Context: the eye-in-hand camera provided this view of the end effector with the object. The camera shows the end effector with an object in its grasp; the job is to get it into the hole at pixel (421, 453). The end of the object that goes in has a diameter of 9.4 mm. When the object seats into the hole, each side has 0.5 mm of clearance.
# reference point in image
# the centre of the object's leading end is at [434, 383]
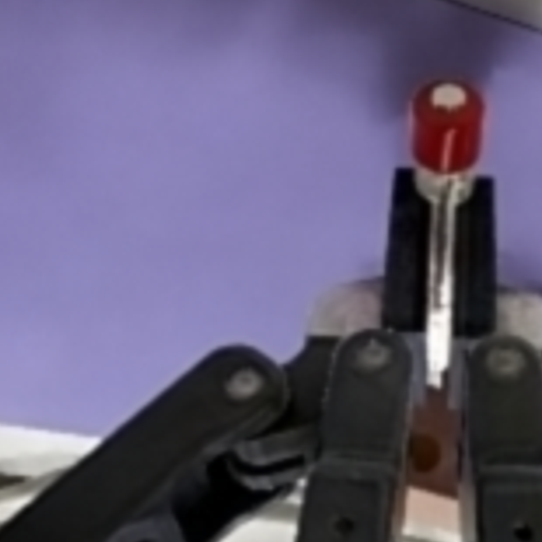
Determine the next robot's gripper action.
Swing the object's back end 9° left and 9° to the near side, pivoting on its leading end. Shift the object 7 mm left and 6 mm to the near side. Then guide it straight in.
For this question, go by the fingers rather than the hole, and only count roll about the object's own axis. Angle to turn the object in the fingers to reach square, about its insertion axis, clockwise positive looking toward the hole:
-17°
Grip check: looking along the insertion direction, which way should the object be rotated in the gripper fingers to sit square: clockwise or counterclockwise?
Counterclockwise
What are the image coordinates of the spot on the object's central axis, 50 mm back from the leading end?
[441, 232]
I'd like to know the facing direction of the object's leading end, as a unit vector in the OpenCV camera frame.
[-0.05, 0.55, 0.83]
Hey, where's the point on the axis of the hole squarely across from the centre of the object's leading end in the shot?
[409, 415]
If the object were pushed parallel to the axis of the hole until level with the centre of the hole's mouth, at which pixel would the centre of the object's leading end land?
[443, 423]
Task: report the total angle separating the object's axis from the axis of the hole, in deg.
13°
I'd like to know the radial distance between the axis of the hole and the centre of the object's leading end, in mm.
10 mm
